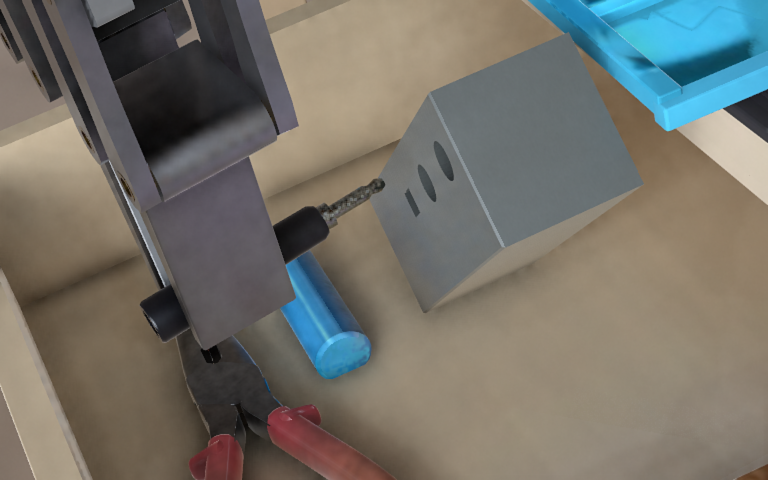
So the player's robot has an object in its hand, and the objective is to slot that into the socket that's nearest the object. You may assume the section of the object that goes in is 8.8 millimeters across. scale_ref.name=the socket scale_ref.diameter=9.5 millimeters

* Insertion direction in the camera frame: [0.89, -0.40, 0.20]
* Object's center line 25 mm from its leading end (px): x=291, y=237
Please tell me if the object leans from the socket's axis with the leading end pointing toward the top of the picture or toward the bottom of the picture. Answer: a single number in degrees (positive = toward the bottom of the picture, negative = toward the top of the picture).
-7
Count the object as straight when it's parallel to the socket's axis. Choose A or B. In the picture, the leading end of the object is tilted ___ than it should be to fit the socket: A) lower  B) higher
B
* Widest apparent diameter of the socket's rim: 41 px
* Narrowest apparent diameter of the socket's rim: 10 px
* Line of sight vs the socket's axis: 76°
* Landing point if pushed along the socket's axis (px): x=422, y=164
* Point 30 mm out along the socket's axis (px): x=309, y=235
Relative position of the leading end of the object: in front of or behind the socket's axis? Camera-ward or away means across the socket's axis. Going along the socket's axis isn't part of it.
In front
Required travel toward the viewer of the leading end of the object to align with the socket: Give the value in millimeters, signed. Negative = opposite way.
-3
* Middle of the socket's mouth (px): x=426, y=183
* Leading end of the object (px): x=383, y=181
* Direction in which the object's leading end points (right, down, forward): [0.83, -0.51, 0.22]
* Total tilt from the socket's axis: 8°
